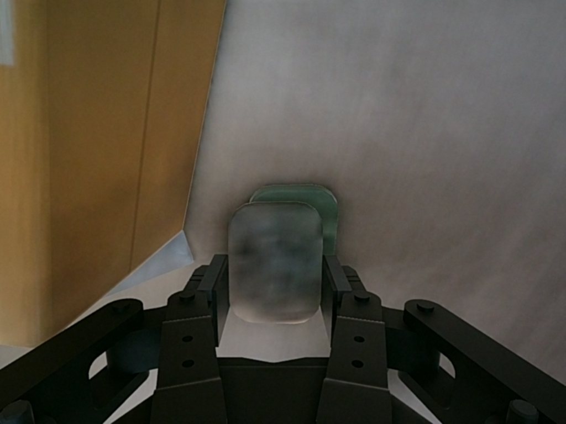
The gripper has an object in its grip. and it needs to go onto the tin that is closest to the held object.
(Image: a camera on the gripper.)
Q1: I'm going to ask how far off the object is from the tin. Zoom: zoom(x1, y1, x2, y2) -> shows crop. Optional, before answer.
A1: zoom(160, 170, 370, 380)
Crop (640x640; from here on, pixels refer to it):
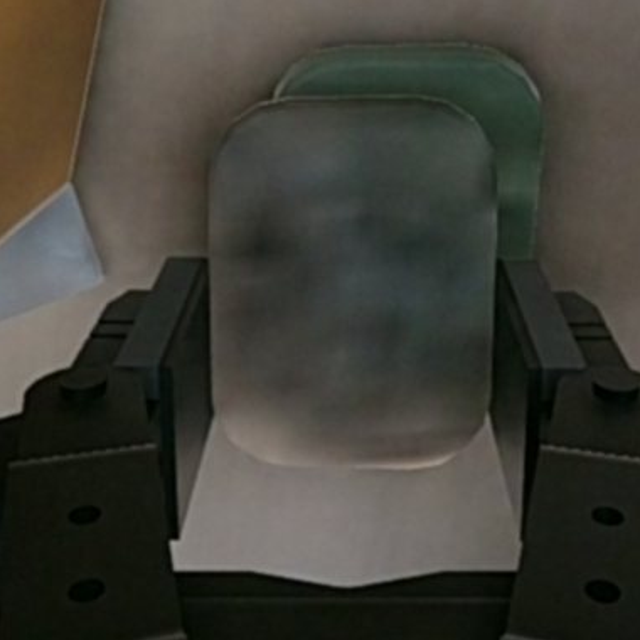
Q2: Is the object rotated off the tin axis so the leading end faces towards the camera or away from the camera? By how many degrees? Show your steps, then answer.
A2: Leading end at (351, 281)
10 mm back along its center line: (350, 306)
If it were straight, that would be at (349, 327)
The difference has a component of 18.2 px towards the camera
At about 6.08 px/mm, that's 18.2 / 6.08 = 3.0 mm
Its rear end leans asin(3.0 / 10) = 17° that way, so its leading end points away from the camera
Final answer: 17 degrees away
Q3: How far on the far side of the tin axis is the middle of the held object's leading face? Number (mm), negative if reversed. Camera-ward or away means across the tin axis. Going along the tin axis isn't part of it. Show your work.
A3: Leading end at (351, 281), tin at (402, 224)
Gap along the axis ≈ 10.5 mm
Pushed straight on, it lands at (353, 239)
Its miss has a component of 14.6 px away from the camera
Scale that way ≈ 5.65 px/mm
Offset = 14.6 / 5.65 = 2.6 mm
Final answer: 2.6
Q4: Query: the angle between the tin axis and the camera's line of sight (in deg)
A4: 33
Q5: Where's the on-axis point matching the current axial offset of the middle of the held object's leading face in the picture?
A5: (404, 266)
